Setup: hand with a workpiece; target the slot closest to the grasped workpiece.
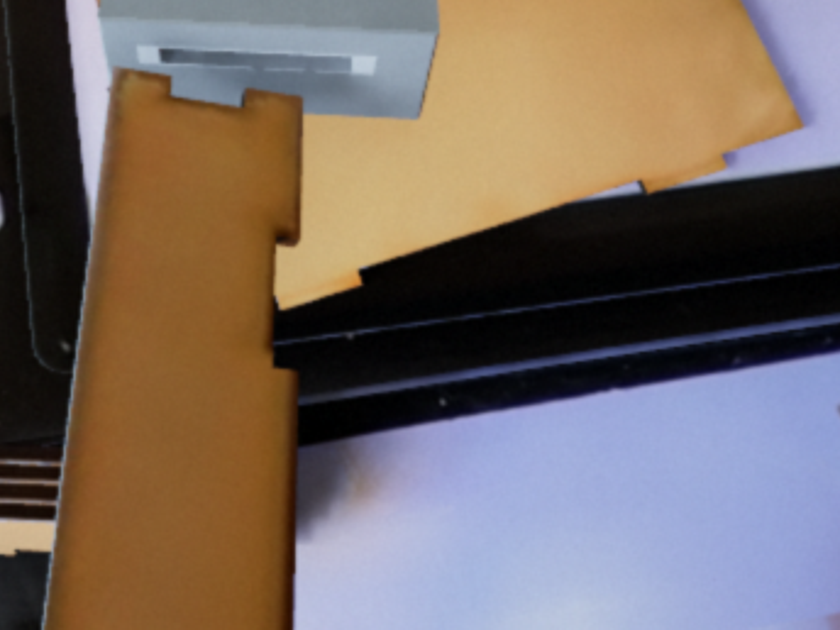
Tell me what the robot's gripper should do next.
Tilt the workpiece's rear end 5° to the near side, pivoting on its leading end. Roll it 14° counterclockwise, as seen from its rear end. Shift the workpiece 6.1 mm right and 0.7 mm to the far side. Then push it straight in.
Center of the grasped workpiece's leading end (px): [207, 86]
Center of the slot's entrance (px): [255, 60]
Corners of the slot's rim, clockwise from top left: [158, 48], [353, 57], [351, 71], [160, 62]
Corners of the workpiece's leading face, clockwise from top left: [113, 66], [303, 96], [297, 105], [110, 76]
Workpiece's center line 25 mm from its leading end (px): [194, 267]
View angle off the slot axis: 54°
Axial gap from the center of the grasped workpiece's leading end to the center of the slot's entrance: 5.4 mm
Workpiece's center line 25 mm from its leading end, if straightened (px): [190, 260]
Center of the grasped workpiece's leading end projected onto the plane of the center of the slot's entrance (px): [210, 53]
